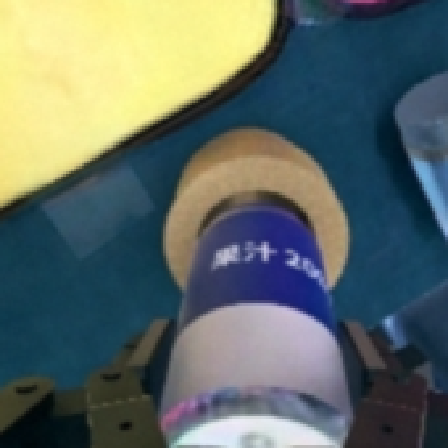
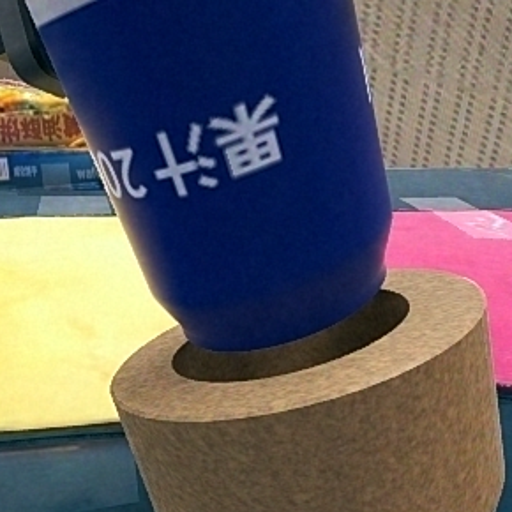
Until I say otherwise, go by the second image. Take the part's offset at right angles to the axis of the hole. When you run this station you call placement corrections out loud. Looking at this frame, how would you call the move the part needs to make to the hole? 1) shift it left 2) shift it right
1
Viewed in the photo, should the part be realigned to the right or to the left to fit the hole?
Left
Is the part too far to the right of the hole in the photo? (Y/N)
Y
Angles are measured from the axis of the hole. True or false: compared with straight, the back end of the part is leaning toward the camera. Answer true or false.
true
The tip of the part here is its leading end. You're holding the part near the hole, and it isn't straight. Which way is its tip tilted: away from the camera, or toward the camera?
away
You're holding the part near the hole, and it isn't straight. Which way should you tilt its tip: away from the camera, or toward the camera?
toward
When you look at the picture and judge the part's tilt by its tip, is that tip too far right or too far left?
The tip is too far right.
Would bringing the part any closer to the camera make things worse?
No
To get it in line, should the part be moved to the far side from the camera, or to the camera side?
To the camera side, 3 mm.
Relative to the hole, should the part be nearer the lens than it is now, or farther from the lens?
Nearer
